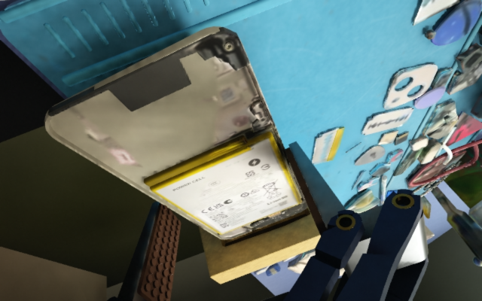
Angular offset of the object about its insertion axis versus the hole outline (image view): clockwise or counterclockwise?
clockwise
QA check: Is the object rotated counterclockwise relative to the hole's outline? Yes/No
No
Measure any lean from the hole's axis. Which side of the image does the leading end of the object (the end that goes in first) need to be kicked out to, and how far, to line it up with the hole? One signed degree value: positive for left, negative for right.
10°
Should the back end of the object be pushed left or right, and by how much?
Right, 10°
